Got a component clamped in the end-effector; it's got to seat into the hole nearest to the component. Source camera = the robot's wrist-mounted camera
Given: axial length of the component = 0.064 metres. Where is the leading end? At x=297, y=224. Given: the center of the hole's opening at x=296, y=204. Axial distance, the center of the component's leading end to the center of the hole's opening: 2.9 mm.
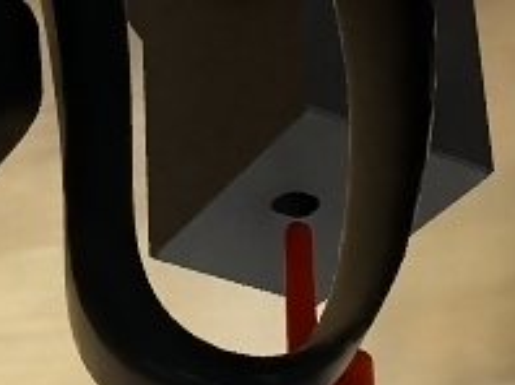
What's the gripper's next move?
It's lined up and straight, so slide it straight in.

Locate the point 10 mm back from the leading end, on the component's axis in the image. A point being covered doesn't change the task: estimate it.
x=301, y=292

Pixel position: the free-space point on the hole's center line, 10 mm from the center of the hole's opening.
x=300, y=272

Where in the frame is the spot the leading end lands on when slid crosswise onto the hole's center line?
x=297, y=224

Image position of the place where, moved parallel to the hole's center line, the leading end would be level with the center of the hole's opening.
x=296, y=205
